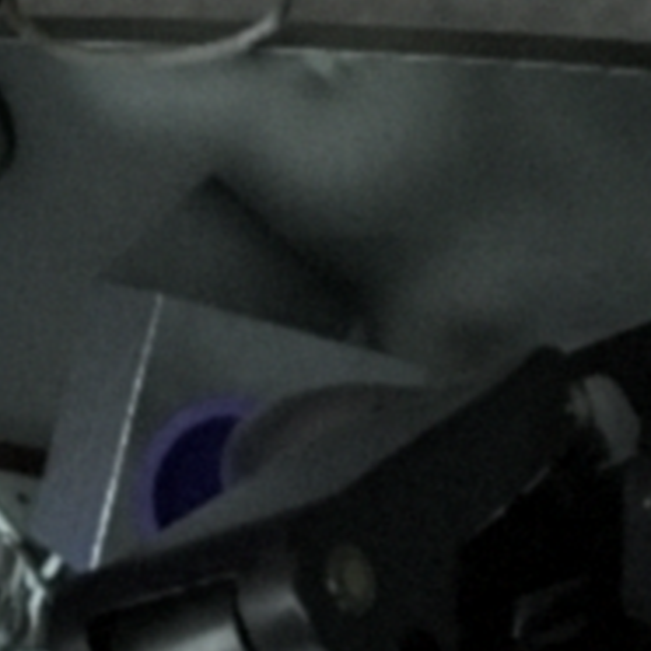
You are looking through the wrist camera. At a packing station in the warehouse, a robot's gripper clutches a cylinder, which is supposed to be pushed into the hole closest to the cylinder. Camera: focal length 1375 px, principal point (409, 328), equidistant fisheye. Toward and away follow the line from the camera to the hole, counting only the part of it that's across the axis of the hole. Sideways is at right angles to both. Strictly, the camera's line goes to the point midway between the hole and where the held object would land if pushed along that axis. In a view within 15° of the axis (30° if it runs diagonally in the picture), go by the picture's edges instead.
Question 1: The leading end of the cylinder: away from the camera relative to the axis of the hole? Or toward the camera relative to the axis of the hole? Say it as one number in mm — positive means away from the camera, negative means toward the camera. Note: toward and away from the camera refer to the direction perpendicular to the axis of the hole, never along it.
-9.9
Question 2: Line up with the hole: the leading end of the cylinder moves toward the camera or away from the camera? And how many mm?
away, 9.9 mm
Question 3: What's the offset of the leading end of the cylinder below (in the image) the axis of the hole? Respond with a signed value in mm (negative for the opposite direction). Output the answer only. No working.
-9.6
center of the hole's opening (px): (224, 491)
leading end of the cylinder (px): (270, 465)
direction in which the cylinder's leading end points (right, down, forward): [-0.55, -0.01, 0.84]
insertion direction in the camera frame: [-0.54, -0.09, 0.84]
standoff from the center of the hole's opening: 33.3 mm
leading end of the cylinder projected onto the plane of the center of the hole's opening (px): (206, 440)
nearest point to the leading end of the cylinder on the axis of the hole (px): (289, 521)
